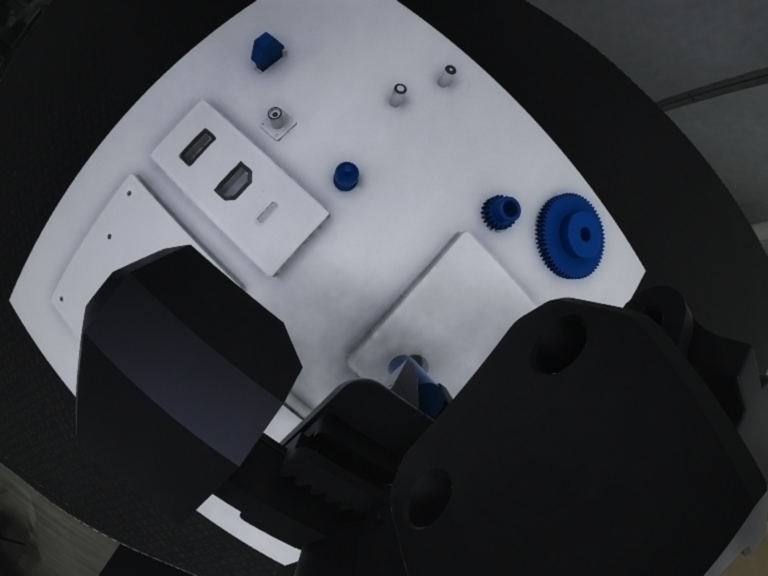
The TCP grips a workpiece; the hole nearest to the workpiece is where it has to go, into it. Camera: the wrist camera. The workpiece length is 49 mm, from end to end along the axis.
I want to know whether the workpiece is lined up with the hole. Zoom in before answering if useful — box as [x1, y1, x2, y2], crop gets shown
[350, 320, 470, 440]
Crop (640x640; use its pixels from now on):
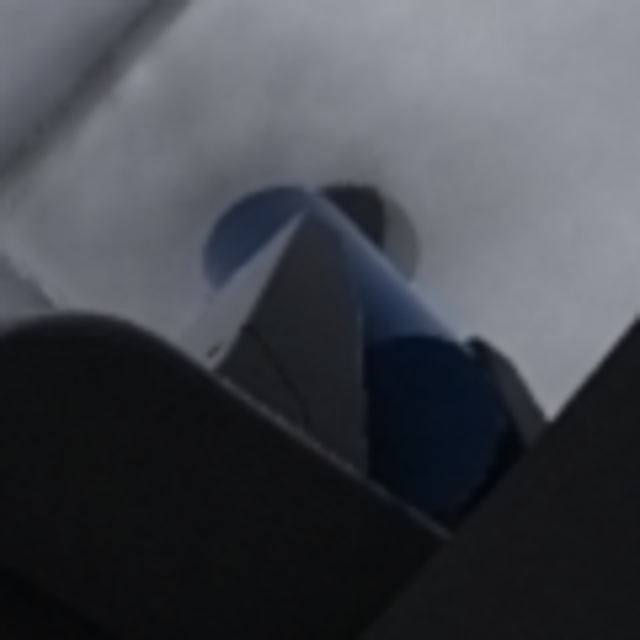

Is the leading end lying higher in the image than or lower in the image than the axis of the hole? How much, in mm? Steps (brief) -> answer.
Leading end at [279, 261], hole at [345, 259]
Gap along the axis ≈ 11.5 mm
Pushed straight in, it lands at [256, 233]
Its miss has a component of 30.2 px up in the image
Scale that way ≈ 8.84 px/mm
Offset = 30.2 / 8.84 = 3.4 mm
=> higher, 3.4 mm

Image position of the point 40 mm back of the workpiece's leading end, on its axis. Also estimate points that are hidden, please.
[378, 395]

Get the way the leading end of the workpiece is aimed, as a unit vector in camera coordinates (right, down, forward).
[-0.15, -0.05, 0.99]
